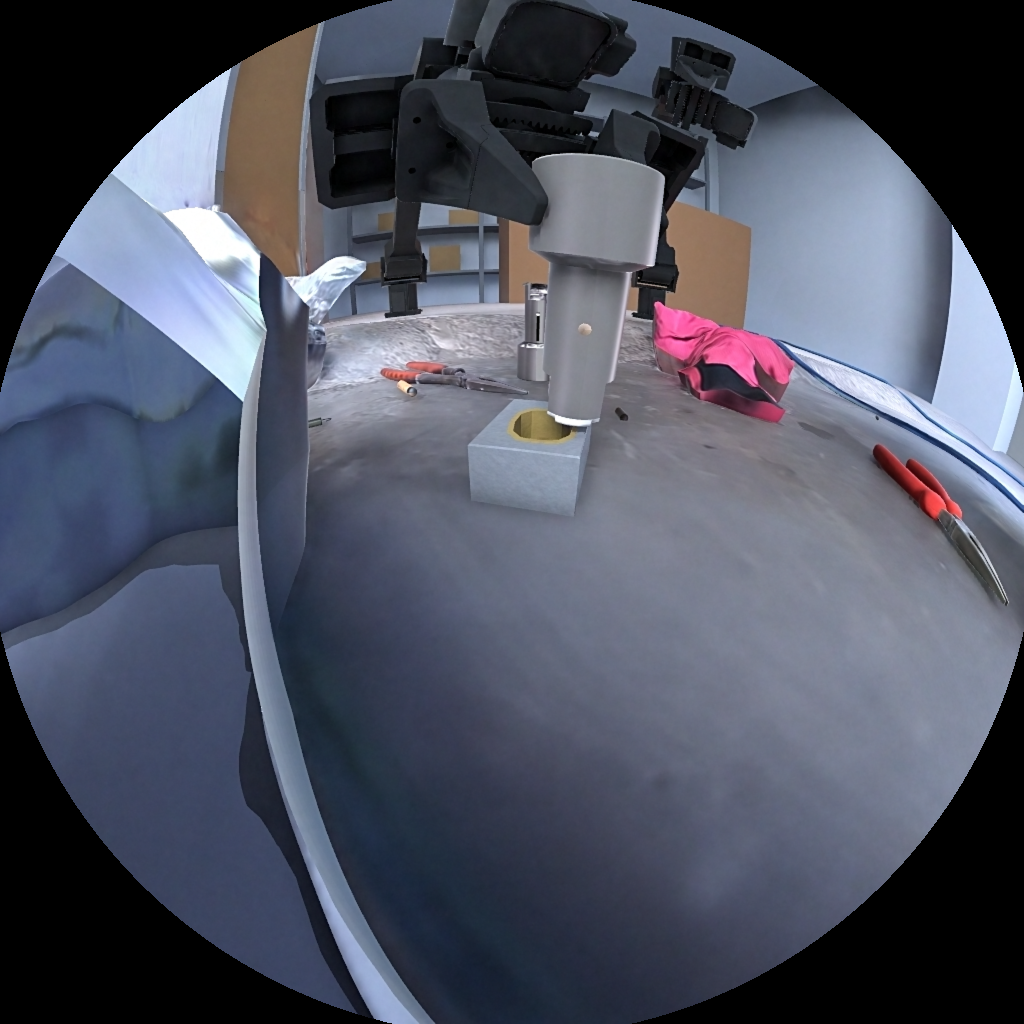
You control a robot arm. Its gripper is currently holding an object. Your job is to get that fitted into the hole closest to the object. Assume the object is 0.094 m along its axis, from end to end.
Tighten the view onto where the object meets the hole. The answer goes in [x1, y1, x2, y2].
[400, 100, 820, 520]
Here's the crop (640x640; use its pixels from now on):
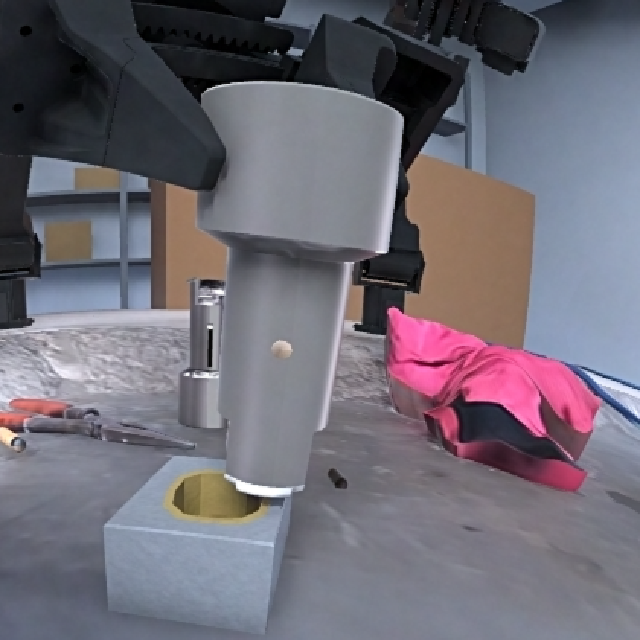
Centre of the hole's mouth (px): x=219, y=493
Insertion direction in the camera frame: [0.00, 0.83, 0.55]
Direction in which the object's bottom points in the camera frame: [-0.03, 0.72, 0.69]
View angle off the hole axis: 70.6°
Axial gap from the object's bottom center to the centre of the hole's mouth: 5 mm
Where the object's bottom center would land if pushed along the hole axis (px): x=263, y=488
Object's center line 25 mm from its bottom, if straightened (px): x=270, y=378

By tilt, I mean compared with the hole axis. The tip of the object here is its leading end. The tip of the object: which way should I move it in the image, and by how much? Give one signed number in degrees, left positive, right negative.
-2.9°

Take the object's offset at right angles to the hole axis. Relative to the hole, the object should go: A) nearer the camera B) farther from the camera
A

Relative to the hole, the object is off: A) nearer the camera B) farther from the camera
B

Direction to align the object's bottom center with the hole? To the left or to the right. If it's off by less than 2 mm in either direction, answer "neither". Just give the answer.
Left

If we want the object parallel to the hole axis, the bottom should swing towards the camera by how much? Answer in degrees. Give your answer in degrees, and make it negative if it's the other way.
+9.9
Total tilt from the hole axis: 10.3°
